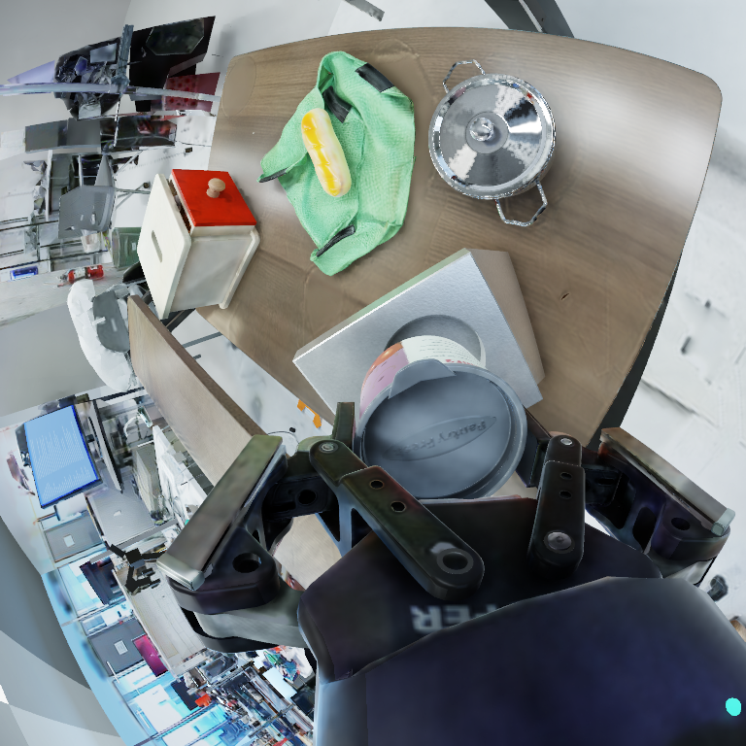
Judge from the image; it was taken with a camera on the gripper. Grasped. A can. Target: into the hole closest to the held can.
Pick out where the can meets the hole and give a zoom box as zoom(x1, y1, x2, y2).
zoom(270, 220, 560, 510)
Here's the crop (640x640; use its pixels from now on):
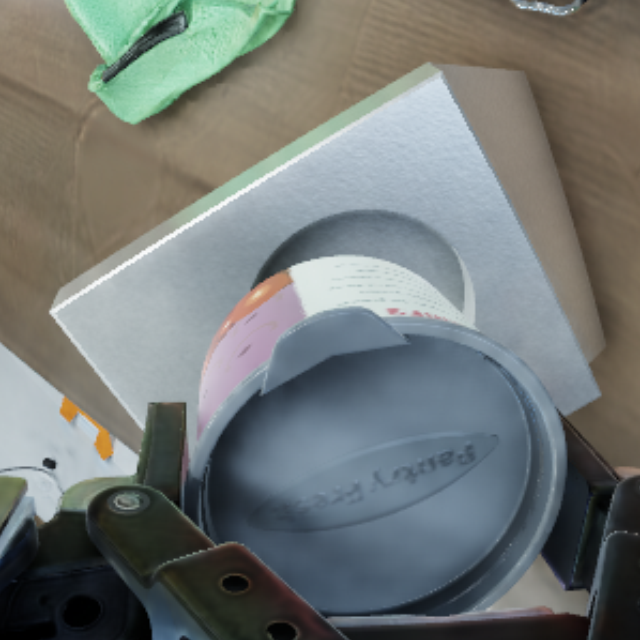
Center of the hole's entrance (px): (361, 323)
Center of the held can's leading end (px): (337, 387)
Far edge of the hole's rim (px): (388, 420)
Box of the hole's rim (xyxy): [244, 209, 474, 424]
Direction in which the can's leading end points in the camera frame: [-0.03, -0.35, 0.94]
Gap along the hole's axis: 46.5 mm
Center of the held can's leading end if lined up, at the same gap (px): (390, 406)
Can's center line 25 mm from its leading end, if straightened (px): (352, 447)
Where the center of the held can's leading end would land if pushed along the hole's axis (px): (318, 305)
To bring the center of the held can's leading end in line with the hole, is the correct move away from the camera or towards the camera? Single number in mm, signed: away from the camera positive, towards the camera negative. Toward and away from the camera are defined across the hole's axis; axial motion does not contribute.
8.7
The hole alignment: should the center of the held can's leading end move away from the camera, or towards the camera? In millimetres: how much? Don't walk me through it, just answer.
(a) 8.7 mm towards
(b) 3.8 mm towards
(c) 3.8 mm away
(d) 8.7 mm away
d
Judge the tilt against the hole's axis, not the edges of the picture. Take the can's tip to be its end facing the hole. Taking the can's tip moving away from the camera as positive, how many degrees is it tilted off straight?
4°
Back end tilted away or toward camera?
toward
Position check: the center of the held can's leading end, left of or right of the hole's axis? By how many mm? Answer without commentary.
10.1 mm left
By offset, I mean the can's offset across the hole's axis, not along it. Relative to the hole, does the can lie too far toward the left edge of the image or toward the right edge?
It lies too far toward the left edge.
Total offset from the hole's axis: 13.4 mm
